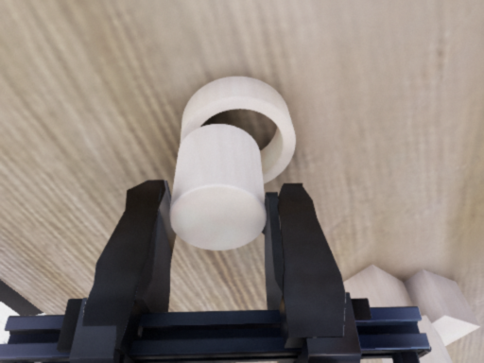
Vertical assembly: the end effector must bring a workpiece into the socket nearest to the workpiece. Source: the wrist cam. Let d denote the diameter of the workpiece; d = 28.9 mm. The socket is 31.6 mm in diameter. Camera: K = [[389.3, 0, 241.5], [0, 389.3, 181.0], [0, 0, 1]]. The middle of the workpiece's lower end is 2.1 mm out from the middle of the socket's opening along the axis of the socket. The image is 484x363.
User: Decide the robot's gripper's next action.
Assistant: Swing the workpiece's tail end 2.1 deg right, pivoting on its leading end. Move the workpiece 7 mm right and 2 mm to the near side. Then push it straight in.

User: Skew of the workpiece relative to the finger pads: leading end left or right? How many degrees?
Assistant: left, 0.1 deg
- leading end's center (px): [219, 157]
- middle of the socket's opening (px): [238, 148]
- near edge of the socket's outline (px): [236, 109]
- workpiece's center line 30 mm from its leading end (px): [218, 221]
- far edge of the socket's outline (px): [240, 182]
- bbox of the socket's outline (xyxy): [193, 109, 283, 182]
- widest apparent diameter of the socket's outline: 90 px
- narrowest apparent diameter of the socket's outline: 72 px
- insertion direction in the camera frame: [-0.07, -0.67, 0.74]
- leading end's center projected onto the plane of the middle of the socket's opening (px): [219, 154]
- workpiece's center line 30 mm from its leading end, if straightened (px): [221, 220]
